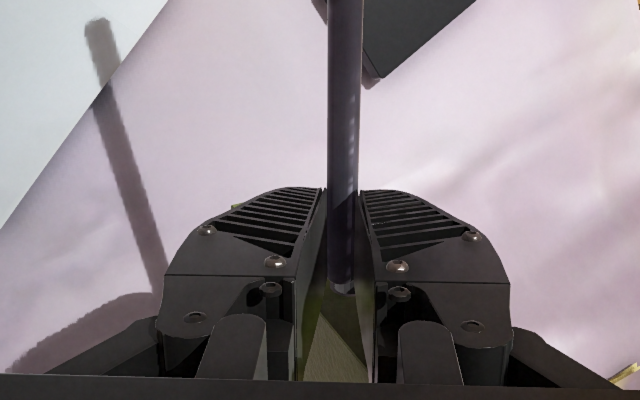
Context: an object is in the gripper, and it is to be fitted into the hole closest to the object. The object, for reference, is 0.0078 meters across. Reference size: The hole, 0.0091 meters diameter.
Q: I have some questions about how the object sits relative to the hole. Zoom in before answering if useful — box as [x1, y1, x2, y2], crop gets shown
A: [260, 170, 420, 330]
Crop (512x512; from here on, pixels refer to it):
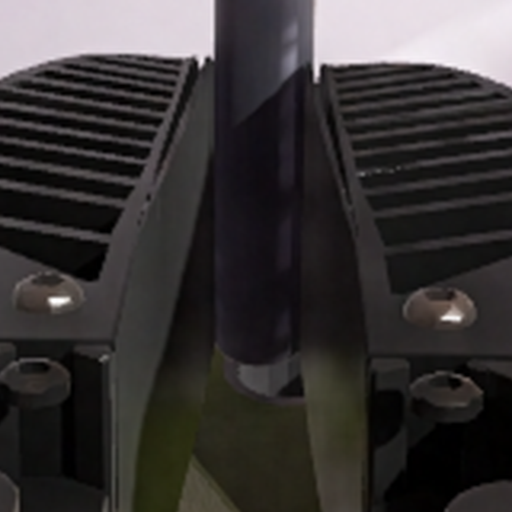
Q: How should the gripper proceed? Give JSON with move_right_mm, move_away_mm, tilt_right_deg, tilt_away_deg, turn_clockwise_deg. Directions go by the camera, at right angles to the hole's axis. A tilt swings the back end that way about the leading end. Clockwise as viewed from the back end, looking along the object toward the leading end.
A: {"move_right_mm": 2.4, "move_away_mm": 4.0, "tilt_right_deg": 0, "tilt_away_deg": -1, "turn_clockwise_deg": 0}
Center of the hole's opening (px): [286, 367]
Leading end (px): [259, 345]
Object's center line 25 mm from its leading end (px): [263, 85]
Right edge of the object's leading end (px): [305, 346]
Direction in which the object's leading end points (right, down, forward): [0.00, 0.89, 0.45]
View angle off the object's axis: 56°
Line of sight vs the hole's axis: 55°
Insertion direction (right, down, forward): [0.01, 0.89, 0.46]
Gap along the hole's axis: 5.0 mm
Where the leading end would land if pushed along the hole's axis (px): [258, 393]
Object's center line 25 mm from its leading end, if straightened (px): [261, 86]
